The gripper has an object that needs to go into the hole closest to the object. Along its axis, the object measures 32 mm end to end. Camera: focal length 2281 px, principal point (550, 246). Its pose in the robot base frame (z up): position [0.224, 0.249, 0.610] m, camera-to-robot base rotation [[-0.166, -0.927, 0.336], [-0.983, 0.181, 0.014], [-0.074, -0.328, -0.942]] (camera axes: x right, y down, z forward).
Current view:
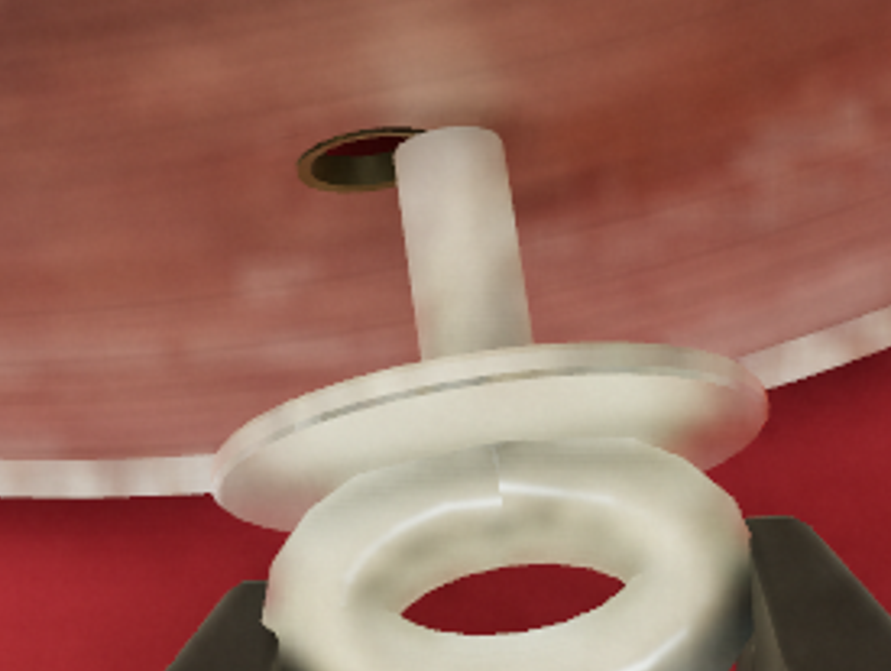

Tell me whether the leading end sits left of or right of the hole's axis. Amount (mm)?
4 mm right
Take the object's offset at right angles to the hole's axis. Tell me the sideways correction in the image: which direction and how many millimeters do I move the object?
Left, 4 mm
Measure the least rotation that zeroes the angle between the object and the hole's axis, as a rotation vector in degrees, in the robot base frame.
[0, -1, 1]
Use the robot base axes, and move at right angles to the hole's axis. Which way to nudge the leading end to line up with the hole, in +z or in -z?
-z
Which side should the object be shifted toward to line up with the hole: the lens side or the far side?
the far side
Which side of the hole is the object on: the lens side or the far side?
the lens side
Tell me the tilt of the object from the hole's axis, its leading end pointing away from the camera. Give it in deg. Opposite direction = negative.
1
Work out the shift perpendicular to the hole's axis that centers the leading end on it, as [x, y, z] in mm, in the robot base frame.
[0.0, 4.3, -3.5]
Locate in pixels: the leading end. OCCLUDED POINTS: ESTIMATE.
(448, 148)
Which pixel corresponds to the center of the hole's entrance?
(371, 164)
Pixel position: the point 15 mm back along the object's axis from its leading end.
(488, 429)
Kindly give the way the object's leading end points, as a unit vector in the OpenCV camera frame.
[-0.15, -0.93, 0.34]
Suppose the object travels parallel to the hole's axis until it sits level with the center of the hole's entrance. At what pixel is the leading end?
(444, 124)
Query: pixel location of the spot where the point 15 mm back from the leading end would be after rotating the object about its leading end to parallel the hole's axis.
(494, 429)
